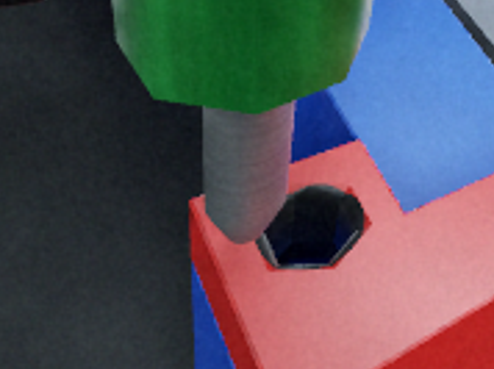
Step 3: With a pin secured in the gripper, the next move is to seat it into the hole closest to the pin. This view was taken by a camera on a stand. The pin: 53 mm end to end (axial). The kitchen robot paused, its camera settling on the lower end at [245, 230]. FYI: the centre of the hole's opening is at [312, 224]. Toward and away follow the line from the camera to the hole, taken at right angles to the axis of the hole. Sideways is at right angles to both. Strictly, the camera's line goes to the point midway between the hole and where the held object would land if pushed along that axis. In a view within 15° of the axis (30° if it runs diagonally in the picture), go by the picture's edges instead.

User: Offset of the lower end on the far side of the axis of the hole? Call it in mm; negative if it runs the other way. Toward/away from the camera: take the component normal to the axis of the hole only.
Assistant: -2

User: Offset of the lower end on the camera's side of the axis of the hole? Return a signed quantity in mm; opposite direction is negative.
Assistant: +2

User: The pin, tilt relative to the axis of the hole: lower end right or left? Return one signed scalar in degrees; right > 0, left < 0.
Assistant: 0

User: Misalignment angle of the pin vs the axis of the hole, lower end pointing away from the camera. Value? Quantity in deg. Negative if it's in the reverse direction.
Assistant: +1

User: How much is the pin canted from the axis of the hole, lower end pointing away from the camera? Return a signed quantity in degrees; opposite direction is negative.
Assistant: +1

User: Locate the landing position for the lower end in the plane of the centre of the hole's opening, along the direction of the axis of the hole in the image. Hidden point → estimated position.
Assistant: [244, 249]

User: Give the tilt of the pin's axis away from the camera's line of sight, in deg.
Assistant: 33°

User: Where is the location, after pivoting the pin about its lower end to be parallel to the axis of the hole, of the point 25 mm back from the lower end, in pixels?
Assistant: [251, 29]

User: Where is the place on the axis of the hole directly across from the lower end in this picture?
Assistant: [314, 206]

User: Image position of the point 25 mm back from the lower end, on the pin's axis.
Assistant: [253, 32]
